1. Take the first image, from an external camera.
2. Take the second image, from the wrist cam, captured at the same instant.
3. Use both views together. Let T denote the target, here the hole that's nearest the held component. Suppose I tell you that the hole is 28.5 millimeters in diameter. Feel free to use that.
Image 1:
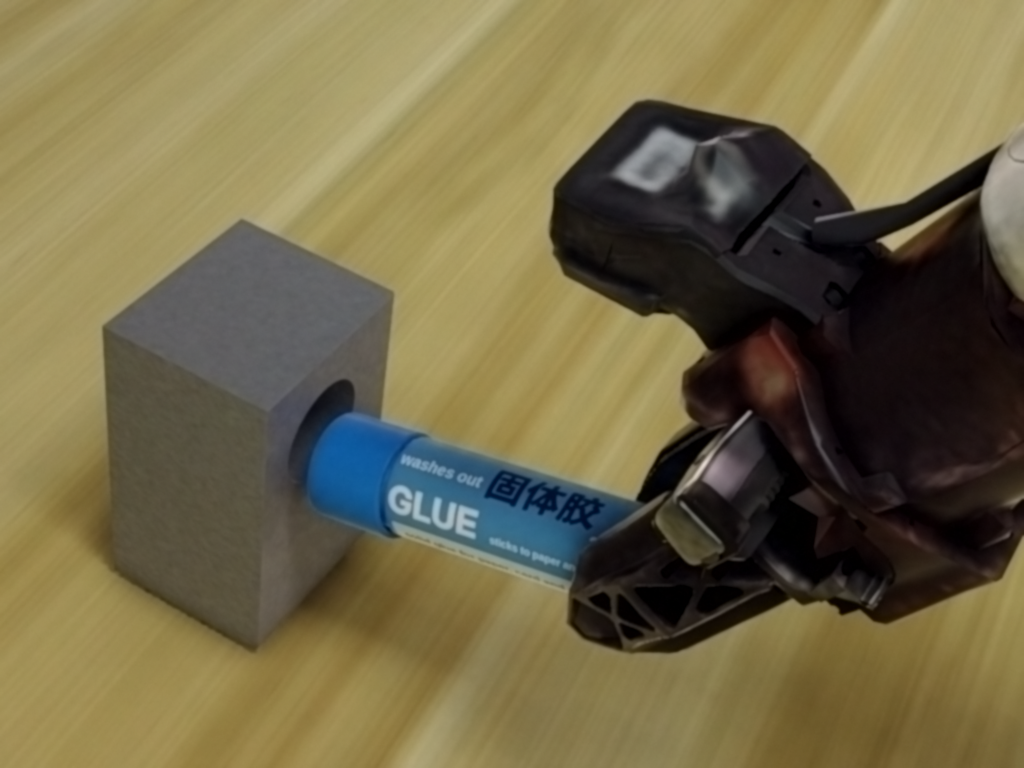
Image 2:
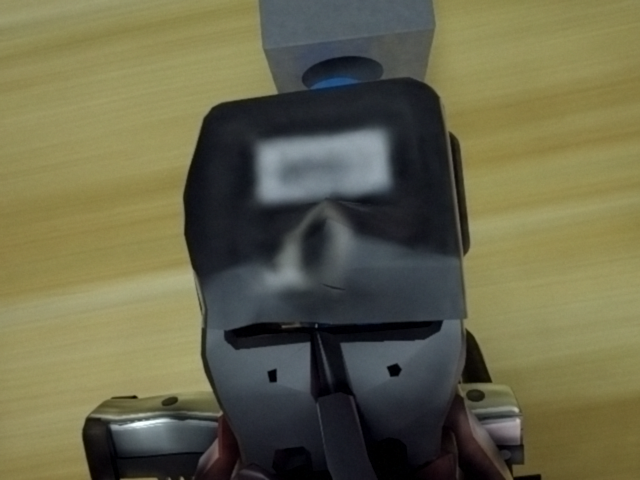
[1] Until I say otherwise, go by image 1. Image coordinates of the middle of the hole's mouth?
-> [322, 431]
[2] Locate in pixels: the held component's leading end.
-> [339, 463]
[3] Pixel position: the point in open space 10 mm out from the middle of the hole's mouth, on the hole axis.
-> [356, 448]
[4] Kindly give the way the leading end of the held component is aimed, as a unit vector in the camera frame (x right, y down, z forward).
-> [-0.85, -0.24, 0.46]
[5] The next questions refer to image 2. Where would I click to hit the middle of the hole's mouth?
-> [342, 76]
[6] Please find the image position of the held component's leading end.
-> [338, 102]
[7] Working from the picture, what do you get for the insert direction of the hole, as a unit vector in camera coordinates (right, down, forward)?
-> [-0.09, -0.98, 0.20]
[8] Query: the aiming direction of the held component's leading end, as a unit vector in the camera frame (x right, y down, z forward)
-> [-0.05, -0.90, 0.44]
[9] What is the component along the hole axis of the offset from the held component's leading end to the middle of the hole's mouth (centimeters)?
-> 0.71
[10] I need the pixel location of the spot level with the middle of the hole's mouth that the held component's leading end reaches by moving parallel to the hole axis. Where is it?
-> [336, 83]
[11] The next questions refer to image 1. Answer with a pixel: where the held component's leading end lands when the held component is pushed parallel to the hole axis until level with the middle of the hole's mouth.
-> [315, 451]
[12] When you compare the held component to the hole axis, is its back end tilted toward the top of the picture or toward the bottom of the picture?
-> up
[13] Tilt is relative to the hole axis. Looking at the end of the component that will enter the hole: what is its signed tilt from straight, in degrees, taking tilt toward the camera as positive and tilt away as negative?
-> -12°
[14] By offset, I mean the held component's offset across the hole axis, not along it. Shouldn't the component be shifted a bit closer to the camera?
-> Yes
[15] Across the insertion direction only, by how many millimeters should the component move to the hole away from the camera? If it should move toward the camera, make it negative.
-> -2.4 mm
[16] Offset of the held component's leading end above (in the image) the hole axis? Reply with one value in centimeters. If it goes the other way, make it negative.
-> -0.51
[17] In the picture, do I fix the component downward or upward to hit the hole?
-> Fix it upward in the picture.
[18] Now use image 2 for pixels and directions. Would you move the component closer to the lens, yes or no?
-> Yes
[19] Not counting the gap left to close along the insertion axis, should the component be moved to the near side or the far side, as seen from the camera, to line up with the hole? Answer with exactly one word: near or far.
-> near
